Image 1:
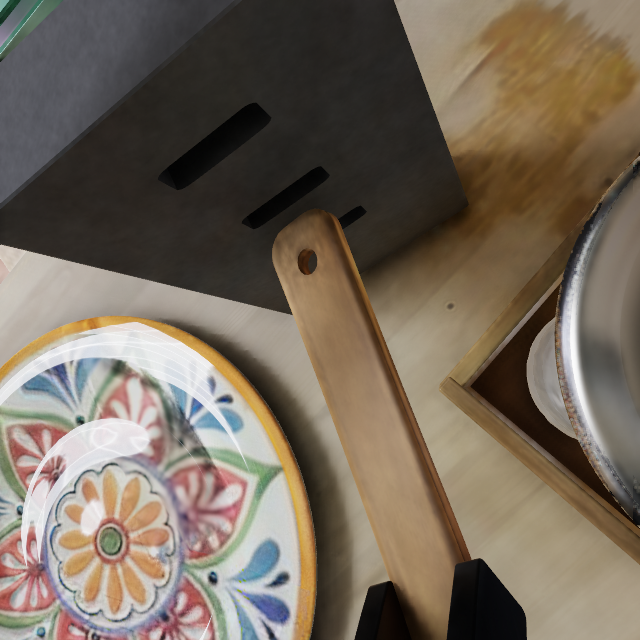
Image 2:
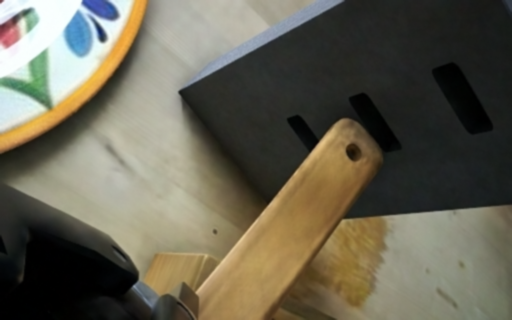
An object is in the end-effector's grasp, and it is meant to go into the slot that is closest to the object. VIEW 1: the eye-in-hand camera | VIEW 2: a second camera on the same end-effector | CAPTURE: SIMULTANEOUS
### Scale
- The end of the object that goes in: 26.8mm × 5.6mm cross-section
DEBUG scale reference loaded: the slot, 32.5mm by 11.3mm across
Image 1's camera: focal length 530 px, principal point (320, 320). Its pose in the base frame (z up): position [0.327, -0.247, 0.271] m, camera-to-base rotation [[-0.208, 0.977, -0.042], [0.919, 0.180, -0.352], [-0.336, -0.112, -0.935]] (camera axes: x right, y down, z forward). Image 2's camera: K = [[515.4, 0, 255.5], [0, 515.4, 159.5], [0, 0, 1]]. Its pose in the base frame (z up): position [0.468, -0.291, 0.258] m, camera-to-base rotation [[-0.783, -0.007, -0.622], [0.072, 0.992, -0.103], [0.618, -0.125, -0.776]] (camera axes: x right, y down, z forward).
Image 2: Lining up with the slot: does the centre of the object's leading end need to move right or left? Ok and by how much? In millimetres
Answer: 1 mm right
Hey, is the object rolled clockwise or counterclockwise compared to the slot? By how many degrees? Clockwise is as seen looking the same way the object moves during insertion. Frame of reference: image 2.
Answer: 15 degrees counterclockwise
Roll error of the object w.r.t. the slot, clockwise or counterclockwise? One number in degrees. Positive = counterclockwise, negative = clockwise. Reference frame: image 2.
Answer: 15
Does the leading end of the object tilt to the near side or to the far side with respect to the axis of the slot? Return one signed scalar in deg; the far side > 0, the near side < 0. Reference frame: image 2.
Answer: 7
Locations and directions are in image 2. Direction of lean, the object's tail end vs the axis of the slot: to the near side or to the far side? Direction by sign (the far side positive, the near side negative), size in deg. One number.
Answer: -7
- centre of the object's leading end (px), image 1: (297, 223)
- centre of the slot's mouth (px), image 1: (285, 199)
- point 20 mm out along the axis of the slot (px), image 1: (311, 248)
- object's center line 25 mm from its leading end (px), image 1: (322, 289)
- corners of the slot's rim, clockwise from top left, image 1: (238, 221), (319, 164), (331, 176), (255, 230)
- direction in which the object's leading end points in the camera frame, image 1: [-0.33, -0.89, 0.31]
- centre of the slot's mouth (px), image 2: (375, 123)
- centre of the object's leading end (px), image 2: (364, 136)
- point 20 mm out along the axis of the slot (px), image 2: (355, 152)
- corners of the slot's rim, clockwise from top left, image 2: (346, 98), (365, 91), (404, 149), (384, 153)
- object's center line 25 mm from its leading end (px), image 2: (338, 168)
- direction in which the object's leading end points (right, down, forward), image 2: [0.55, -0.55, 0.63]
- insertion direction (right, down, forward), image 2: [0.55, -0.64, 0.54]
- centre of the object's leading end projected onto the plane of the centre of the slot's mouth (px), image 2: (373, 123)
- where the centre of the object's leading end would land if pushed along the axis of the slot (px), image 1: (285, 200)
